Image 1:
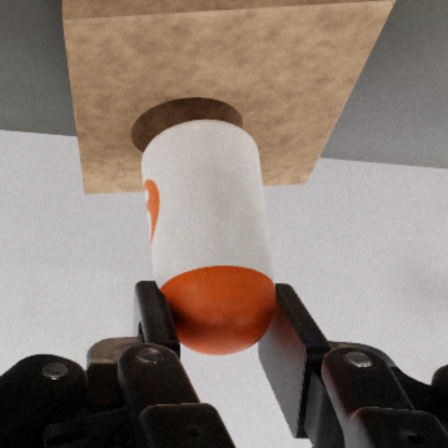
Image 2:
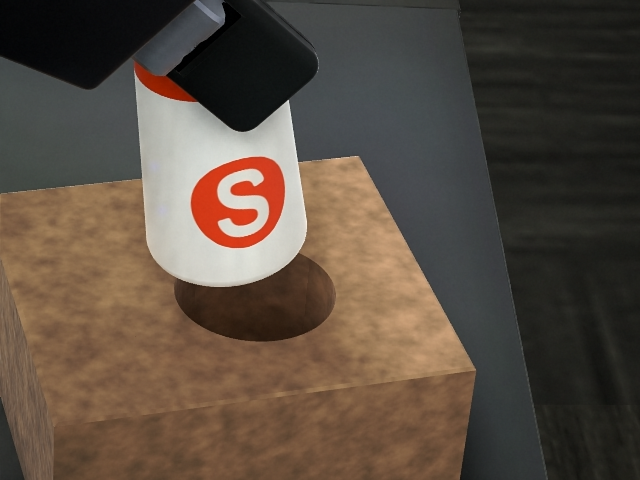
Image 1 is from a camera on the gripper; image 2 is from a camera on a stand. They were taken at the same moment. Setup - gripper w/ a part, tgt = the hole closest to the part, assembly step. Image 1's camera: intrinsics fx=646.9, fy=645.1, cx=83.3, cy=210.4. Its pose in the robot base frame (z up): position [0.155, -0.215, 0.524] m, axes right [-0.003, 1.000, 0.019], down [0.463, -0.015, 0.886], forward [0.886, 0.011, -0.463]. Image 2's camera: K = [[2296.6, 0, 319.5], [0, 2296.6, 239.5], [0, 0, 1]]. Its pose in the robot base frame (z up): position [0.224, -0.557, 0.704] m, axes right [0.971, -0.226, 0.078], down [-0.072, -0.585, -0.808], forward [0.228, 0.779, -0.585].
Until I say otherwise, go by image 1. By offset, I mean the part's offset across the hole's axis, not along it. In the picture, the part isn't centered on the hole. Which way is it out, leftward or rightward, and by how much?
Rightward, 2.7 mm

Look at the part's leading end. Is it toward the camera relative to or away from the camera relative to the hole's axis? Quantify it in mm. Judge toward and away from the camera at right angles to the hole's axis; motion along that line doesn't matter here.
5.9 mm toward

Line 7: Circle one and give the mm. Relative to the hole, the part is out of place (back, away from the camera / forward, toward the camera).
Forward, toward the camera, 5.9 mm

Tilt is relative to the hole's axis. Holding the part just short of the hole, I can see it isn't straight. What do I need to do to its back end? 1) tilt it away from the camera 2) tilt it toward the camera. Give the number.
1

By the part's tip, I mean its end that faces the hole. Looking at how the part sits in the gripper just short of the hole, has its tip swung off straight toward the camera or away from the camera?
Its tip has swung 8.7° away from the camera.
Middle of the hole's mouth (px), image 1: [186, 131]
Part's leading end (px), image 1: [198, 155]
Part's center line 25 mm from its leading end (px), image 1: [206, 225]
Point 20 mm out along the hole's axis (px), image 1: [192, 187]
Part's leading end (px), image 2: [227, 240]
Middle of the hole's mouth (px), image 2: [255, 290]
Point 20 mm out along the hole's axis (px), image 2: [261, 214]
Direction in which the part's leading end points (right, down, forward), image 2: [0.06, 0.77, 0.64]
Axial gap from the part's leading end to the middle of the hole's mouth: 12.7 mm
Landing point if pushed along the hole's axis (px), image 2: [224, 289]
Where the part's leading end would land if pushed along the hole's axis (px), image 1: [194, 119]

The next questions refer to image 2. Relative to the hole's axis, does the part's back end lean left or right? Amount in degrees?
7.8° left

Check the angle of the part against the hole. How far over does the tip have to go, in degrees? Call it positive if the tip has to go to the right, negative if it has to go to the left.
-7.8°

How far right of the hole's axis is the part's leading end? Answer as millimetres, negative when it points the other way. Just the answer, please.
-6.5

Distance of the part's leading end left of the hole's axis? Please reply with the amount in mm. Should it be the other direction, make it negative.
+6.5
